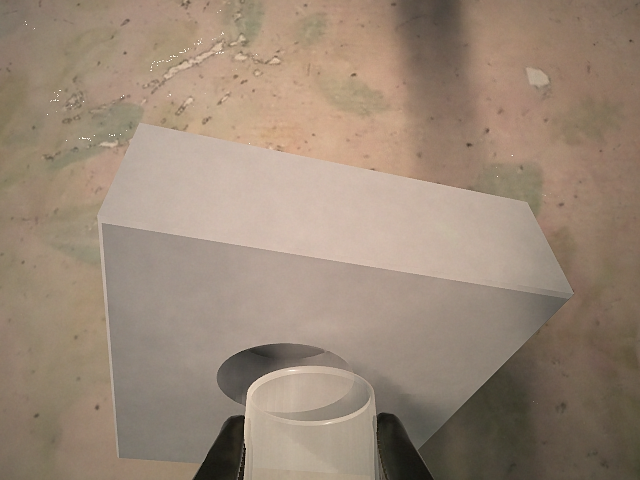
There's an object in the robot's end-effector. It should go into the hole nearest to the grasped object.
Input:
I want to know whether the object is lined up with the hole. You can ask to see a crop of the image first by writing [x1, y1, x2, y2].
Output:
[180, 160, 500, 480]
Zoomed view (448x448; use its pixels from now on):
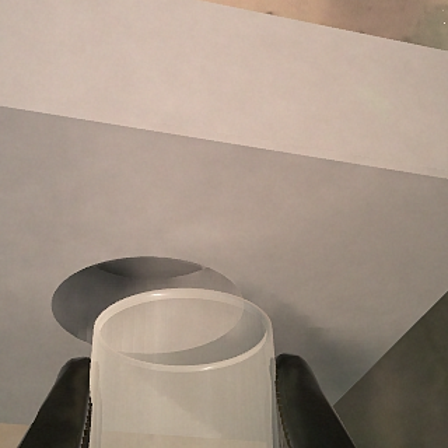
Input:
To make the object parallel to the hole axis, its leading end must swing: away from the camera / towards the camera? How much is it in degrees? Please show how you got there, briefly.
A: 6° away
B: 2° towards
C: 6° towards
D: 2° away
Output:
If it were straight, the object would be seen about 63° from end-on
It's seen about 65° from end-on
Its rear end leans 65 - 63 = 2° away from the camera, so its leading end points towards the camera
Answer: D
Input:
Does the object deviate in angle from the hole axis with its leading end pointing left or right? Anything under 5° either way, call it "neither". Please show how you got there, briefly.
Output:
Leading end at [183, 331]
10 mm back along its center line: [183, 402]
If it were straight, that would be at [184, 401]
The difference has a component of 0.8 px left
At about 7.47 px/mm, that's 0.8 / 7.47 = 0.1 mm
Its rear end leans asin(0.1 / 10) = 1° that way, so its leading end points right
Answer: neither
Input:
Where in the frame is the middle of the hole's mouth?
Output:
[148, 309]
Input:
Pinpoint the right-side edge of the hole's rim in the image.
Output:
[243, 309]
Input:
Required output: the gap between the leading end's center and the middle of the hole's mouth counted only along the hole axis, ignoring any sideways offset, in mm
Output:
3.7 mm
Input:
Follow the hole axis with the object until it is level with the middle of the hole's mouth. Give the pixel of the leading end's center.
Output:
[182, 307]
